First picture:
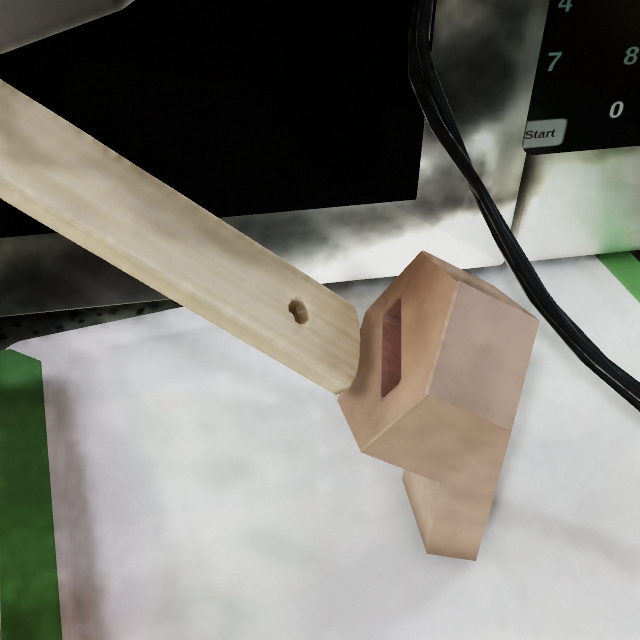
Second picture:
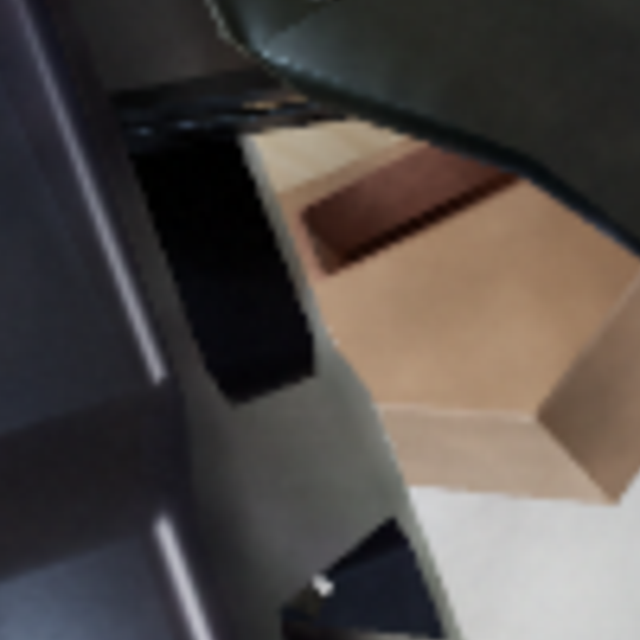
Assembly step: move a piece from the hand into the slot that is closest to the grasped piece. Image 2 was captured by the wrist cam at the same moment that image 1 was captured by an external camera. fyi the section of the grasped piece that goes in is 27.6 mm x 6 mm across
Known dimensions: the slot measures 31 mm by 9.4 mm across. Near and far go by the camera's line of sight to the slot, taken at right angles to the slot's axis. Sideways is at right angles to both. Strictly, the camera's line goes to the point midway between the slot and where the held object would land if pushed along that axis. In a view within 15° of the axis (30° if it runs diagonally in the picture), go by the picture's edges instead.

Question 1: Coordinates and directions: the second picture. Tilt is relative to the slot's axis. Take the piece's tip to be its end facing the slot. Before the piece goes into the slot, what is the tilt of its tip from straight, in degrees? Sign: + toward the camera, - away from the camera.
-12°
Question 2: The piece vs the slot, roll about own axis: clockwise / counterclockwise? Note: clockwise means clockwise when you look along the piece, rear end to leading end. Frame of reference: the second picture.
clockwise
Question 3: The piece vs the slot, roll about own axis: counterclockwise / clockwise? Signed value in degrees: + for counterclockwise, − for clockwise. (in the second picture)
-5
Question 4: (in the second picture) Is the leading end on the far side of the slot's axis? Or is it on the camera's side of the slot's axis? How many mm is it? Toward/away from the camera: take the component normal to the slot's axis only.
4.8 mm to the far side
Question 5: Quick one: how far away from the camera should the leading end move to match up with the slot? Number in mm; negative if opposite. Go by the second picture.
-4.8
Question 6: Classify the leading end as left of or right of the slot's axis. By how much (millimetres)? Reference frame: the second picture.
3.6 mm left
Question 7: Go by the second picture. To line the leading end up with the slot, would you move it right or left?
right
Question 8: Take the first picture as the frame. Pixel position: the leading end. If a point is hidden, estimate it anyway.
(354, 354)
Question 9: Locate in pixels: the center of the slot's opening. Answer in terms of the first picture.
(391, 346)
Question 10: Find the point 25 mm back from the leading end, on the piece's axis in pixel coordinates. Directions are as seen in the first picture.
(283, 310)
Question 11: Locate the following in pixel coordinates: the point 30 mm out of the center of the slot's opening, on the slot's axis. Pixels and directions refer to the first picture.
(295, 303)
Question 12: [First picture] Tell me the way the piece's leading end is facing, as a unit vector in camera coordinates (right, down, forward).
[0.73, 0.46, 0.50]
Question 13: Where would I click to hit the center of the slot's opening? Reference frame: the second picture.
(433, 183)
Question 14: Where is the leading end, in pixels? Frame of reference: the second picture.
(351, 137)
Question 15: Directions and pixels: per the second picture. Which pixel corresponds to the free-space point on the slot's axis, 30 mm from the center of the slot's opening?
(323, 53)
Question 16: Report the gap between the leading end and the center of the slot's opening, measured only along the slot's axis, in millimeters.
9.4
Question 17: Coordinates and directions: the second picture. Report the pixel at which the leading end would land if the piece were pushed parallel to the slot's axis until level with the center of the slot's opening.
(384, 175)
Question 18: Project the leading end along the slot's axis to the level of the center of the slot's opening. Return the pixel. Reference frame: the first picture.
(383, 367)
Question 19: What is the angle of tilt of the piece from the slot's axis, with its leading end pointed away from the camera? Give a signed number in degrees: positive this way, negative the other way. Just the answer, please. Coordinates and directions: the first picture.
12
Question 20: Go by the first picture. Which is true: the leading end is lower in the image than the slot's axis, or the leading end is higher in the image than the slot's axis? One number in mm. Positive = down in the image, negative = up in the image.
6.0
